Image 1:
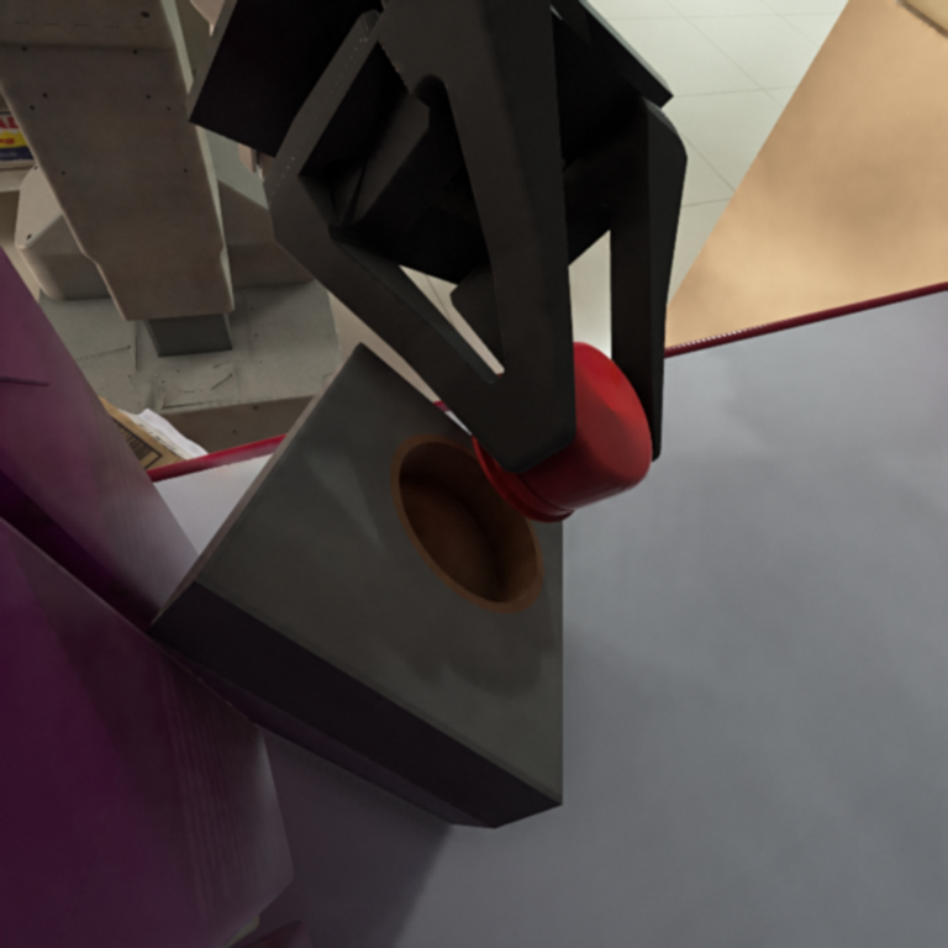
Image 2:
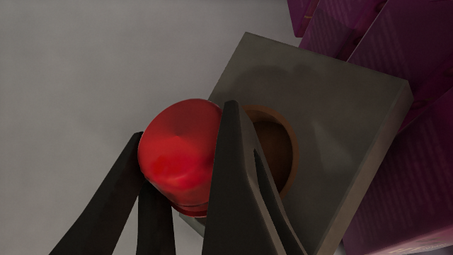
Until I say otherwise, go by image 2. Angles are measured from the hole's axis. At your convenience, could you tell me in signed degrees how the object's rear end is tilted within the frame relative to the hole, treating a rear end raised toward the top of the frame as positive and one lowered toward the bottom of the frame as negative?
+14°

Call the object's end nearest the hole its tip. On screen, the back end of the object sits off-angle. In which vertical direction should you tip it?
Down

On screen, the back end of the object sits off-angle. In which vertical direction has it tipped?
Up

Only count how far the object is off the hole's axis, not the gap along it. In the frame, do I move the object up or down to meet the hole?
up

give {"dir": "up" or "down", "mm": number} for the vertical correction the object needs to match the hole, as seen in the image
{"dir": "up", "mm": 8}
